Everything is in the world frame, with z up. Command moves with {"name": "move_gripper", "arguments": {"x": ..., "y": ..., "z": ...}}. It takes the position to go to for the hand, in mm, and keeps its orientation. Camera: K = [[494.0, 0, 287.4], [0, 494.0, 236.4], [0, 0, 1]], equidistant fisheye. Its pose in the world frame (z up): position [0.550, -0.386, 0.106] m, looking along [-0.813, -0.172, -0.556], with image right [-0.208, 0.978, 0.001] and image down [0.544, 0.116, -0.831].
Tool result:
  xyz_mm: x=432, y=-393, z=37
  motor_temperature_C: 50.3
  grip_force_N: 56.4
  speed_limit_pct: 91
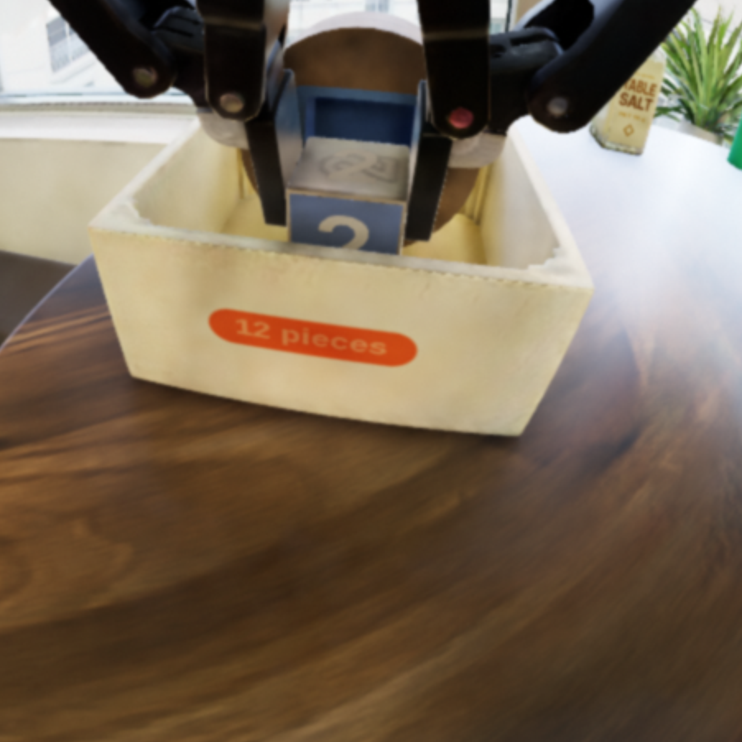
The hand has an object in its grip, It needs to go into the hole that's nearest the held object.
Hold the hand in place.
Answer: {"name": "move_gripper", "arguments": {"x": 432, "y": -393, "z": 37}}
